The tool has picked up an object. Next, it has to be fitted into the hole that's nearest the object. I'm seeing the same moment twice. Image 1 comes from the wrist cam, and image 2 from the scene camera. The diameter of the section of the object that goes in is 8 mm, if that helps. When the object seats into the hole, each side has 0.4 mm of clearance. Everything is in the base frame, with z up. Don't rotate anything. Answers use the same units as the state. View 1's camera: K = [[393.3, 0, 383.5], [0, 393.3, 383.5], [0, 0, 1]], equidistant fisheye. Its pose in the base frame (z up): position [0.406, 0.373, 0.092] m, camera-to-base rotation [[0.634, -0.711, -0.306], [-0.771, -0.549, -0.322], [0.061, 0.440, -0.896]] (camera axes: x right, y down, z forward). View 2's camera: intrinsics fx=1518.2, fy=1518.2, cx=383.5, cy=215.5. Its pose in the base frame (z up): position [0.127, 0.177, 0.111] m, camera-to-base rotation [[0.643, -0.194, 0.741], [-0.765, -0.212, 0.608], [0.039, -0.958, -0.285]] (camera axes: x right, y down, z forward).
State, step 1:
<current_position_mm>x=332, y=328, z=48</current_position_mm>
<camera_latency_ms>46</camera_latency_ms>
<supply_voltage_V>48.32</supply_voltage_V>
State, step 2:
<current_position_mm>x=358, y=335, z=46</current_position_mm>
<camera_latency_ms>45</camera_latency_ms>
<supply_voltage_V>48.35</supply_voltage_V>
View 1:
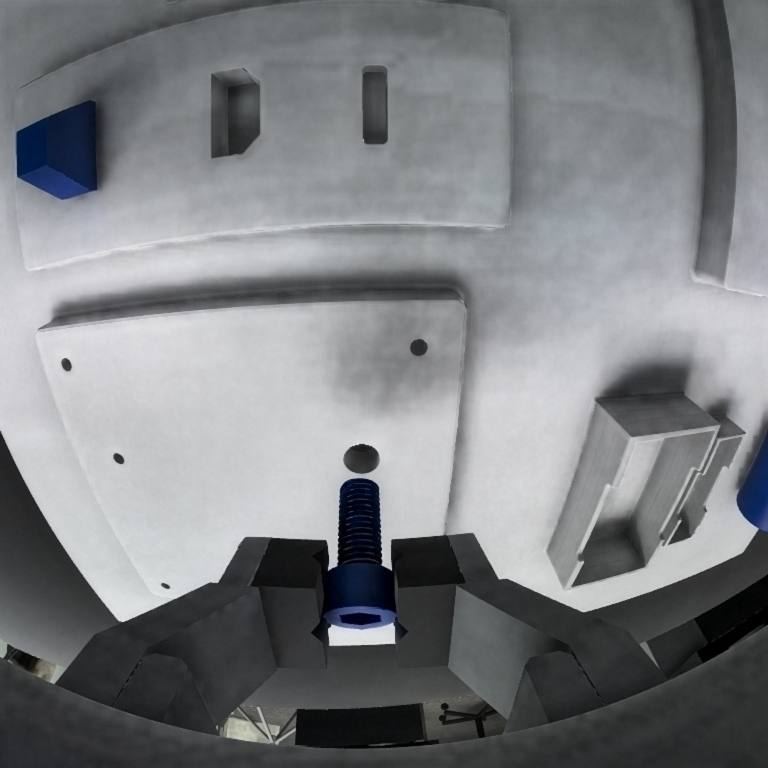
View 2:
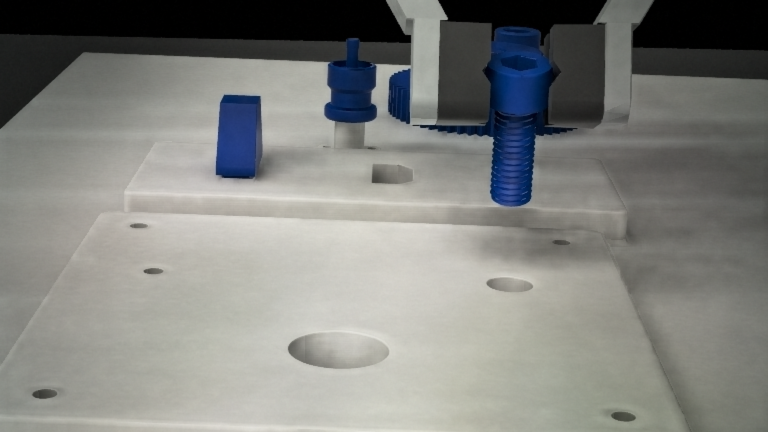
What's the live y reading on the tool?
335 mm
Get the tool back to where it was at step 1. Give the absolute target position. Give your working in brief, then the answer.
Now at x=358, y=335, z=46
Move by x=-26, y=-7, z=2
x: 358 - 26 = 332
y: 335 - 7 = 328
z: 46 + 2 = 48
So: x=332, y=328, z=48
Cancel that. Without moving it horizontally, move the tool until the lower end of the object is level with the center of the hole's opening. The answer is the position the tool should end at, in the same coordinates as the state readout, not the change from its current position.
x=358, y=335, z=30
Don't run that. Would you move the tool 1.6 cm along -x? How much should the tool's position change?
x=-16, y=0, z=0
